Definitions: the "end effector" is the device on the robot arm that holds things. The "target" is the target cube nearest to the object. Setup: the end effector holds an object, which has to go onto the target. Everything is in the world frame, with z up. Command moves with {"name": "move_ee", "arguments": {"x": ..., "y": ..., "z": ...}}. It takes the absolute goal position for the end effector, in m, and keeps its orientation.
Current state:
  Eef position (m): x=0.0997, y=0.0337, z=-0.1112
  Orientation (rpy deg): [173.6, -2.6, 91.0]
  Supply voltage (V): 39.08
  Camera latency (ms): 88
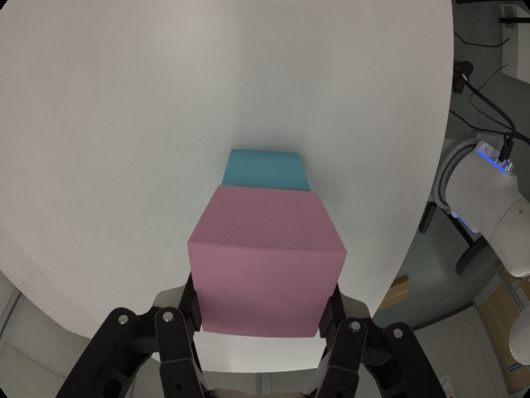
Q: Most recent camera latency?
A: 88 ms
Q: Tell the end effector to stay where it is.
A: {"name": "move_ee", "arguments": {"x": 0.0997, "y": 0.0337, "z": -0.1112}}
